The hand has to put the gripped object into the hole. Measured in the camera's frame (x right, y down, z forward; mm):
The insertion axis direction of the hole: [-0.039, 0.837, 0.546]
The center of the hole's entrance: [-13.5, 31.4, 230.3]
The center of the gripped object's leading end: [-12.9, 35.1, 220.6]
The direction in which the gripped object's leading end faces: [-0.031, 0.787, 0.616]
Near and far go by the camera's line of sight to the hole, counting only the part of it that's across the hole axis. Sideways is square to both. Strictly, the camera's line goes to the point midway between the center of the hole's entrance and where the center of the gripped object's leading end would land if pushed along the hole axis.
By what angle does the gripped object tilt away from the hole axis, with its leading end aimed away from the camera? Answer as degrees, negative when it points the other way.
5
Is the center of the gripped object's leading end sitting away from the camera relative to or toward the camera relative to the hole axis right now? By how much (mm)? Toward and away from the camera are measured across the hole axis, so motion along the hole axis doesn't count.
toward, 10.1 mm
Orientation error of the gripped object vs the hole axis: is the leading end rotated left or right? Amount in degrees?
right, 1 degree
